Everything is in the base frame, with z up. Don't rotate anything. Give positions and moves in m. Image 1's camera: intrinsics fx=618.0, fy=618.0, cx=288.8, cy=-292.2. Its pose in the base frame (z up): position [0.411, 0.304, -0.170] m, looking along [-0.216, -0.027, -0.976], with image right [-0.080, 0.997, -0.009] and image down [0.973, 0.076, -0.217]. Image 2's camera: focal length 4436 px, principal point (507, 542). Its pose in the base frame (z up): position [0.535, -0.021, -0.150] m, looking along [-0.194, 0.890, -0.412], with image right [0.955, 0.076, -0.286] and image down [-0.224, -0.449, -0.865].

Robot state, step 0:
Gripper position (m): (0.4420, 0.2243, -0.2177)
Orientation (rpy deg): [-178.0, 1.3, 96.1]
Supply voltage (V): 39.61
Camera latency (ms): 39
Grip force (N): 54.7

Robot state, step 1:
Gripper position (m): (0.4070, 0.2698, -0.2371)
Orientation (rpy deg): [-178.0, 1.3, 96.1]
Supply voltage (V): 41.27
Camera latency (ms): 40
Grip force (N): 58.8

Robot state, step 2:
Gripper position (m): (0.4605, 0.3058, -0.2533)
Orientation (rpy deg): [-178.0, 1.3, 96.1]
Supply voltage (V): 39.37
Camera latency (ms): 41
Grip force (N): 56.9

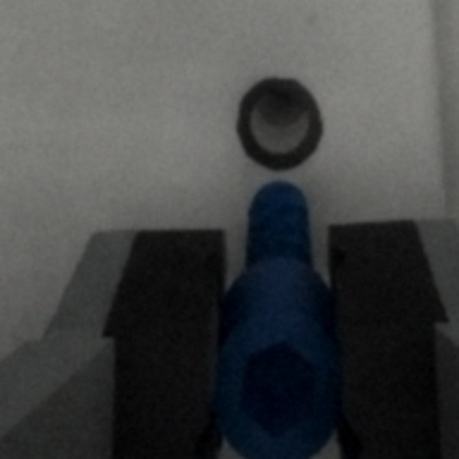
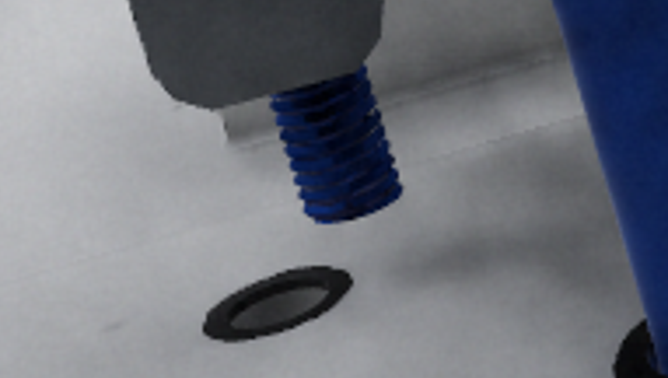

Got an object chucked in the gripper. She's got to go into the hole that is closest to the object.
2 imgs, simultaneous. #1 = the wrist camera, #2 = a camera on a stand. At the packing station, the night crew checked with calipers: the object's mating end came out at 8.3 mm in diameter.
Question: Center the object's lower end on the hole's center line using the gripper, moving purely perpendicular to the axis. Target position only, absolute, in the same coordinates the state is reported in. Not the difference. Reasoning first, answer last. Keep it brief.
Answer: Now at (0.4605, 0.3058, -0.2533)
Move by (-0.0084, -0.0008, 0.0000)
x: 0.4605 - 0.0084 = 0.4521
y: 0.3058 - 0.0008 = 0.3050
z: -0.2533 + 0.0000 = -0.2533
Answer: (0.4521, 0.3050, -0.2533)
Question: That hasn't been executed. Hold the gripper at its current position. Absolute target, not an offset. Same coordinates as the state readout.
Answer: (0.4605, 0.3058, -0.2533)
